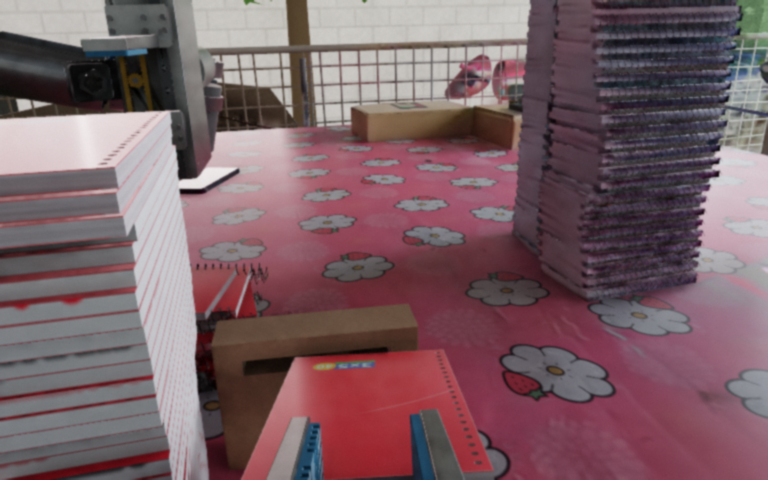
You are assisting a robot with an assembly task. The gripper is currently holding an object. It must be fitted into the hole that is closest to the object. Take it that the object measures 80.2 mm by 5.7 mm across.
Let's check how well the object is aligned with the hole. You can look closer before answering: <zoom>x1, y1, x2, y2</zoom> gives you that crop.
<zoom>170, 110, 540, 480</zoom>
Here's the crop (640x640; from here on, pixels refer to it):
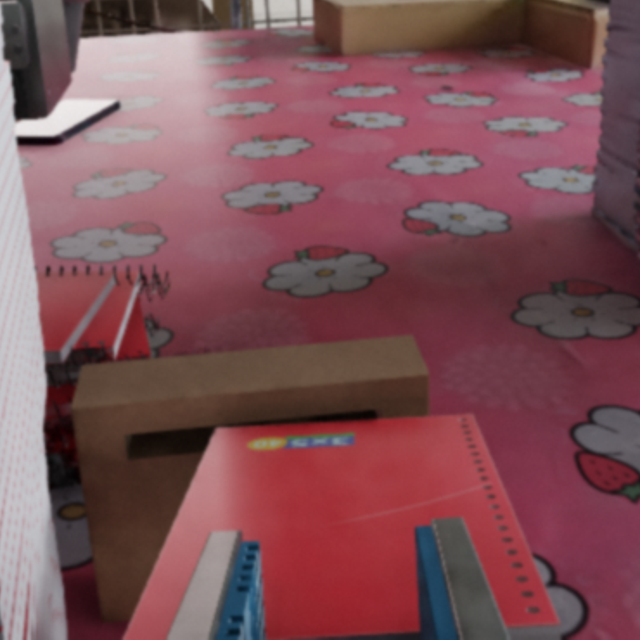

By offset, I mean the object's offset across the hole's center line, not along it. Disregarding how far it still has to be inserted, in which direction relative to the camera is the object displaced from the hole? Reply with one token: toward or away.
toward

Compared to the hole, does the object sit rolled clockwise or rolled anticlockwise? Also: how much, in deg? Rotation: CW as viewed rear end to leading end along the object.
0°

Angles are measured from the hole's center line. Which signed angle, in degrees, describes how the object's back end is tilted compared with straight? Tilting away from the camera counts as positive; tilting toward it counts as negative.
-14°

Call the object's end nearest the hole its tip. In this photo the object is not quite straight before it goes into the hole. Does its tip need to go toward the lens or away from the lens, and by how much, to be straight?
Toward the lens, 14°

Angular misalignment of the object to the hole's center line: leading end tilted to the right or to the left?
right

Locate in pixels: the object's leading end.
(344, 429)

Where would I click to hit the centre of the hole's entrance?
(256, 434)

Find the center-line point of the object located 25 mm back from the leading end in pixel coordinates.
(344, 457)

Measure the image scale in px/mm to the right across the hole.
3.1

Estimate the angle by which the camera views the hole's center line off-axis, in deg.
31

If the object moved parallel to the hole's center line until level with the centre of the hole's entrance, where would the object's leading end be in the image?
(337, 400)
